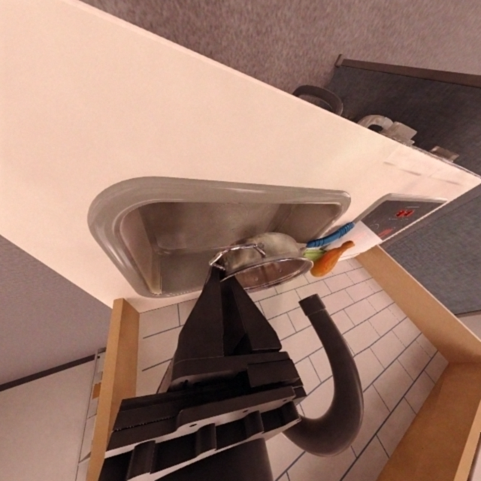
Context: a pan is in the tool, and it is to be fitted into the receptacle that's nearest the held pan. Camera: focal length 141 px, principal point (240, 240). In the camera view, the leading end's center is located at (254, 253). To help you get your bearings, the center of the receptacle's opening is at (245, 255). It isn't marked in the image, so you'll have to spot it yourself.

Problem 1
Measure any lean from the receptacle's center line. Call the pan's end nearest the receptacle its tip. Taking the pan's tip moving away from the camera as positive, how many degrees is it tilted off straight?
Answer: -2°

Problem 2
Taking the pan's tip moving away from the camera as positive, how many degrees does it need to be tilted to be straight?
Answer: 2°

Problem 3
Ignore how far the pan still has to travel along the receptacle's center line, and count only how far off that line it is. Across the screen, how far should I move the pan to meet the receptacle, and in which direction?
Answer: 10 mm to the left

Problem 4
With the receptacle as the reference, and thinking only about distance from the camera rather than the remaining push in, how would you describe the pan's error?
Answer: Closer to the camera than the target

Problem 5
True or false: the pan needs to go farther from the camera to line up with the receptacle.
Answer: True

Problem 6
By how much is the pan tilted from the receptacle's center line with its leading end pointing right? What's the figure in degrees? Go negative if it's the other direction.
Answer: 8

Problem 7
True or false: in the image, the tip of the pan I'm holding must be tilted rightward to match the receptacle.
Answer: False
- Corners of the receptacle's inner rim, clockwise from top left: (90, 200), (352, 203), (283, 269), (153, 300)
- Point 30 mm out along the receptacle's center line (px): (254, 278)
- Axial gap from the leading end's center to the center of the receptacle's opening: 9 mm
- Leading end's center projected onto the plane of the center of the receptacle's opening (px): (250, 247)
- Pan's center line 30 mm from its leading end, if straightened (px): (265, 278)
